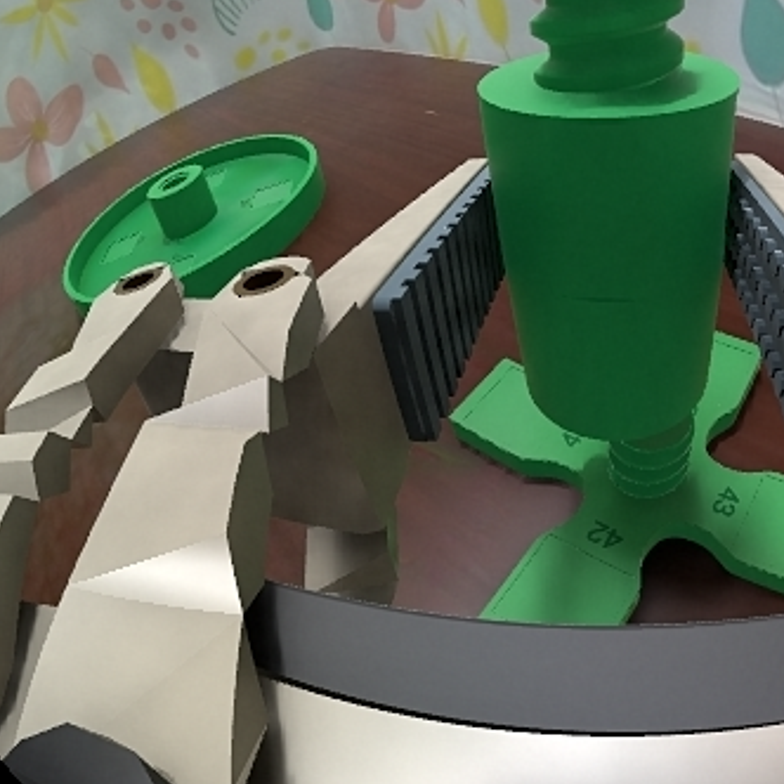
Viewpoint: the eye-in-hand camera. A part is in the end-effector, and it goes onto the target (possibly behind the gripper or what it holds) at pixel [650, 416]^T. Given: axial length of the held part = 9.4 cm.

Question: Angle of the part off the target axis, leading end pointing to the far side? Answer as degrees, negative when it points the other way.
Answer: -1

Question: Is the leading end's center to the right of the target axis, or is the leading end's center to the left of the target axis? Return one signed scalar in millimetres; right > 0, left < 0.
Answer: -9

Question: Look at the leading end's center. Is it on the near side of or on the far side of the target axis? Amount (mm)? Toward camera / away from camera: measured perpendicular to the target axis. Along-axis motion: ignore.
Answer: 3 mm to the near side

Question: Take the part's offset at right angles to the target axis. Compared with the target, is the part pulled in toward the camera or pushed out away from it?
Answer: Pulled in

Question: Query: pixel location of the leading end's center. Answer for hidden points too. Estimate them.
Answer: [616, 366]

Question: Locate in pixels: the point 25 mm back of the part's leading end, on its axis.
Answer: [614, 280]

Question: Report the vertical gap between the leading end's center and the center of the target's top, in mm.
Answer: 23

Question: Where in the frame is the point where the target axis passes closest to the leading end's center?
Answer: [655, 358]

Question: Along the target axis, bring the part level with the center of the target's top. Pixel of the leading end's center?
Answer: [616, 424]
